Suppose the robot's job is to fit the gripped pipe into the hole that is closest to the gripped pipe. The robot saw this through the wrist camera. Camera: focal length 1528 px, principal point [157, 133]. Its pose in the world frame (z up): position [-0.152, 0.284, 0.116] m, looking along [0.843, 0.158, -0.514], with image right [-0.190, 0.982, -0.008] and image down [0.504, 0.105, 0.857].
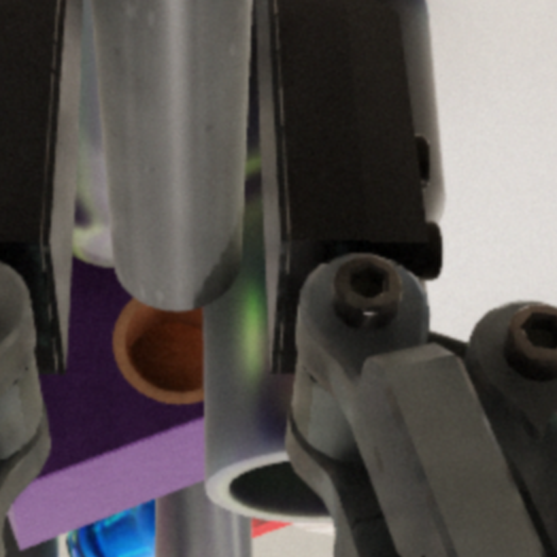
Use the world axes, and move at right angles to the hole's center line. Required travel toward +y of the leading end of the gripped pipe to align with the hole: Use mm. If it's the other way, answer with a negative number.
2.9
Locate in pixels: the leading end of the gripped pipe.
[177, 257]
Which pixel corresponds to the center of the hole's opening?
[178, 341]
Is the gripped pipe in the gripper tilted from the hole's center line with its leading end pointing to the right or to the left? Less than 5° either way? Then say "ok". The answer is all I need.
ok
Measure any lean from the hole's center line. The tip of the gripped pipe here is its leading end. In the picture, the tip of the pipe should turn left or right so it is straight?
left
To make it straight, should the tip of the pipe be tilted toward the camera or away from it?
The tip should be tilted 5° away from the camera.
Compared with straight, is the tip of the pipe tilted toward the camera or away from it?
The tip is tilted 5° toward the camera.
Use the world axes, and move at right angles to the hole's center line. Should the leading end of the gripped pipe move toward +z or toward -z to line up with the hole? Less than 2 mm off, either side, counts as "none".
-z
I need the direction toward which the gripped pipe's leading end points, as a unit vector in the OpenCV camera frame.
[0.02, 0.60, 0.80]
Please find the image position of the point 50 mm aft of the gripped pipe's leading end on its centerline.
[172, 41]
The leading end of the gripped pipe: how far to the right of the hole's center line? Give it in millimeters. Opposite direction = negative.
-1.8
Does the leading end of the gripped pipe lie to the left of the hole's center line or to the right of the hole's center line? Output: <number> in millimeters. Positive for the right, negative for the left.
-1.8
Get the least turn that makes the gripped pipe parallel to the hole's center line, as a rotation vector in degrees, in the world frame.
[-1, 6, -3]
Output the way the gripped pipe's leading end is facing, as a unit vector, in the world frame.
[0.97, 0.21, 0.10]
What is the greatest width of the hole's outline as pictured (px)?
107 px
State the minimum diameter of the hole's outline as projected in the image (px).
98 px
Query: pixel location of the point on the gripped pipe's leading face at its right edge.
[241, 261]
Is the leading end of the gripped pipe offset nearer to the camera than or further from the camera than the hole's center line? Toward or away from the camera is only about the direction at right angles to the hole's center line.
Nearer
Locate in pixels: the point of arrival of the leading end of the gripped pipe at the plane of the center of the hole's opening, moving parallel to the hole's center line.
[162, 401]
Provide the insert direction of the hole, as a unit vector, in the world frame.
[0.99, 0.16, 0.00]
